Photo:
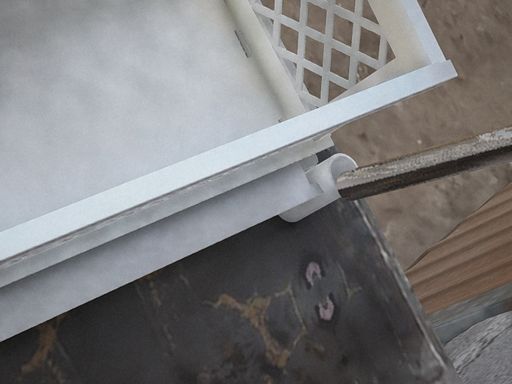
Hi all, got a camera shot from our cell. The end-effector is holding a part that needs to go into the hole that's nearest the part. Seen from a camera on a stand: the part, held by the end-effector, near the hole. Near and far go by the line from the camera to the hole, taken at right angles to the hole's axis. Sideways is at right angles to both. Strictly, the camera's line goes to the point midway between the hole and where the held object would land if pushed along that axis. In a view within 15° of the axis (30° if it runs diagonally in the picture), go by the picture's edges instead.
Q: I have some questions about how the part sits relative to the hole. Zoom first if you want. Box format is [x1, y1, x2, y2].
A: [330, 80, 460, 210]
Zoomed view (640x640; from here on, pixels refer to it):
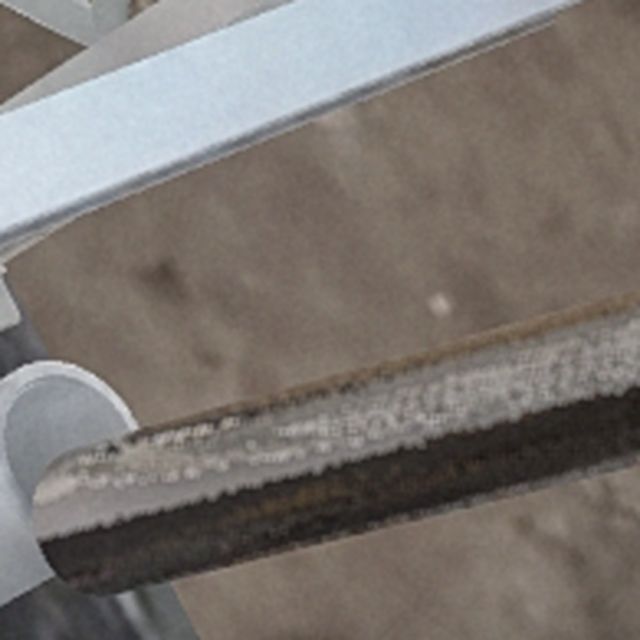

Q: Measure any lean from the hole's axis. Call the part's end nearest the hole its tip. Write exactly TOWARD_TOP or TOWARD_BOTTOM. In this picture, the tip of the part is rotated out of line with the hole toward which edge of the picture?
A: TOWARD_TOP

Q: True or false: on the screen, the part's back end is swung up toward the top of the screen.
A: False

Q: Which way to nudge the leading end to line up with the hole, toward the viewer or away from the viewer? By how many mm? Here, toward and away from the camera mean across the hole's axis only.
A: 4 mm away

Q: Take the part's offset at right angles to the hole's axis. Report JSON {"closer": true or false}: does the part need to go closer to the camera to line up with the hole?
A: {"closer": false}

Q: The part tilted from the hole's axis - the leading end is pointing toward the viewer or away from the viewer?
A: Away

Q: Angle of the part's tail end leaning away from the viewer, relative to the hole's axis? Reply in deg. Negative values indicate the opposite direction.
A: -8
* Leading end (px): (97, 520)
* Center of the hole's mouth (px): (71, 452)
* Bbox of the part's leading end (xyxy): [32, 445, 161, 595]
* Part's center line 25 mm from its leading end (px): (233, 484)
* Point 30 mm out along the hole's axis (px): (243, 352)
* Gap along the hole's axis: 3 mm
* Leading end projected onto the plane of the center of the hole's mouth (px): (78, 531)
